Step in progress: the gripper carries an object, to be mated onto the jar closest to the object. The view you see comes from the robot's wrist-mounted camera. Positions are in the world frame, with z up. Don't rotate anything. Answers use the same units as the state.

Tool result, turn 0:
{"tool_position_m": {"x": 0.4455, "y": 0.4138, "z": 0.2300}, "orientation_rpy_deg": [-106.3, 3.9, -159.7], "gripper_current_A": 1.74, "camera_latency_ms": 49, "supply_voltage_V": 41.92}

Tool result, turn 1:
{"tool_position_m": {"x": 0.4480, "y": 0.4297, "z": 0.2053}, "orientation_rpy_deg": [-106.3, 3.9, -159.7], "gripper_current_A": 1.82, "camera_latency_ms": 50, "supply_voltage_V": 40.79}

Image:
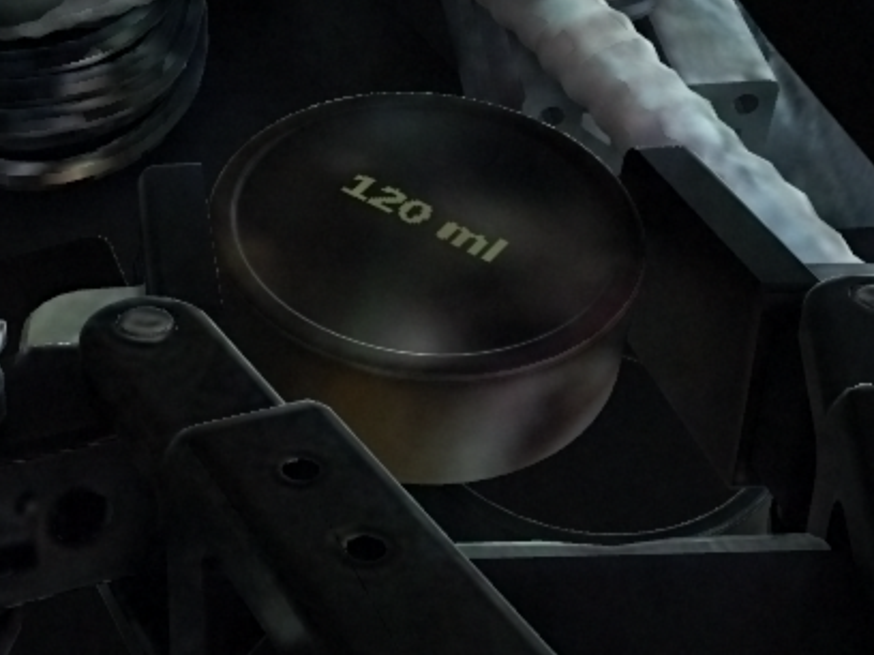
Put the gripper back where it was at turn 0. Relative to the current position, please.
{"x": -0.0025, "y": -0.0159, "z": 0.0247}
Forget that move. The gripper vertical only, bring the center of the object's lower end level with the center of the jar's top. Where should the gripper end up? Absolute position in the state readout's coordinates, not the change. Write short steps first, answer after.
Now at {"x": 0.4480, "y": 0.4297, "z": 0.2053}
Move by {"x": 0.0000, "y": 0.0000, "z": -0.0029}
x: 0.4480 + 0.0000 = 0.4480
y: 0.4297 + 0.0000 = 0.4297
z: 0.2053 - 0.0029 = 0.2024
Final answer: {"x": 0.4480, "y": 0.4297, "z": 0.2024}
